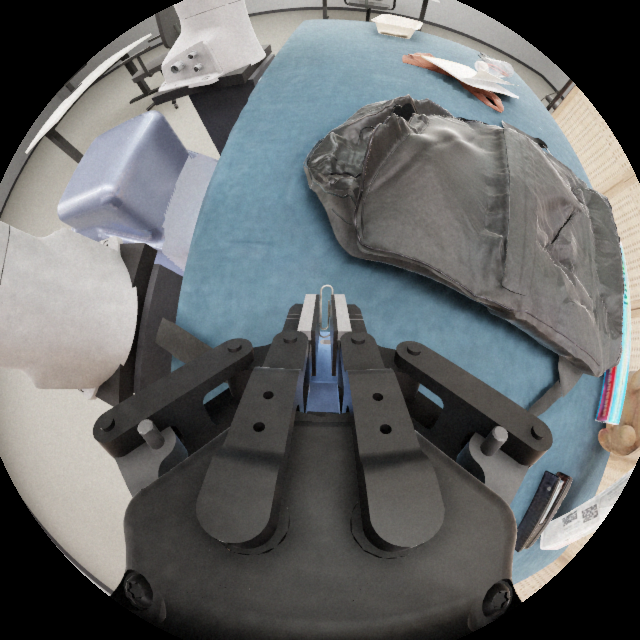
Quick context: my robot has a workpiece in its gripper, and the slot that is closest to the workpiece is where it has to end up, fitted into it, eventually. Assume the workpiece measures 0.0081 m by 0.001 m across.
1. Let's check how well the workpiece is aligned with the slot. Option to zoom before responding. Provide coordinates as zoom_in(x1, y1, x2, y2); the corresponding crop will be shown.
zoom_in(250, 260, 370, 380)
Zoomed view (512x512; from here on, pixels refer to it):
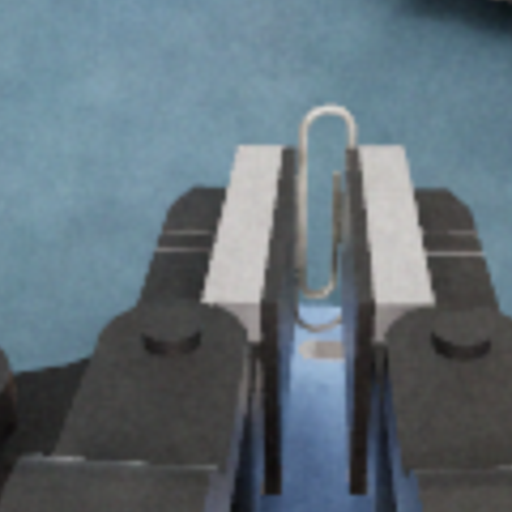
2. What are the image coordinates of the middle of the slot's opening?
(349, 350)
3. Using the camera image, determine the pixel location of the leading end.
(320, 331)
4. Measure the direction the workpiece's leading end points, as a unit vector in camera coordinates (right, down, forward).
[-0.01, 0.90, 0.43]
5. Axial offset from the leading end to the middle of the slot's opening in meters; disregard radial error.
0.010 m
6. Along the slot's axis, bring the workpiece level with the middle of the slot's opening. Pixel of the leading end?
(318, 396)
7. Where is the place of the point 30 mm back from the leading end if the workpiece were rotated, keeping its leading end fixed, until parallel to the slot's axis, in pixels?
(325, 106)
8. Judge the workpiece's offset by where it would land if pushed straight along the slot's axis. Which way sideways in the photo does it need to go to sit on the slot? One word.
right
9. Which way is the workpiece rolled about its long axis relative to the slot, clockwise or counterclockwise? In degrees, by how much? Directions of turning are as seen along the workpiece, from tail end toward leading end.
Hard to tell from this view: somewhere between 9° clockwise and 23° counterclockwise. A closer look or another angle would help.
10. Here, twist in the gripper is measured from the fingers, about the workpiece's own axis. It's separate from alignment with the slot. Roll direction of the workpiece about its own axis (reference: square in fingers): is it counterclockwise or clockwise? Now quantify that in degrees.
Hard to tell from this view: somewhere between 1° clockwise and 31° counterclockwise. A closer look or another angle would help.
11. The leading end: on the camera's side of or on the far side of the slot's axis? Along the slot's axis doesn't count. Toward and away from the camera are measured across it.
Camera's side
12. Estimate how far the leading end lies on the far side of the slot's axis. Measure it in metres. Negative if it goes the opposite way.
-0.012
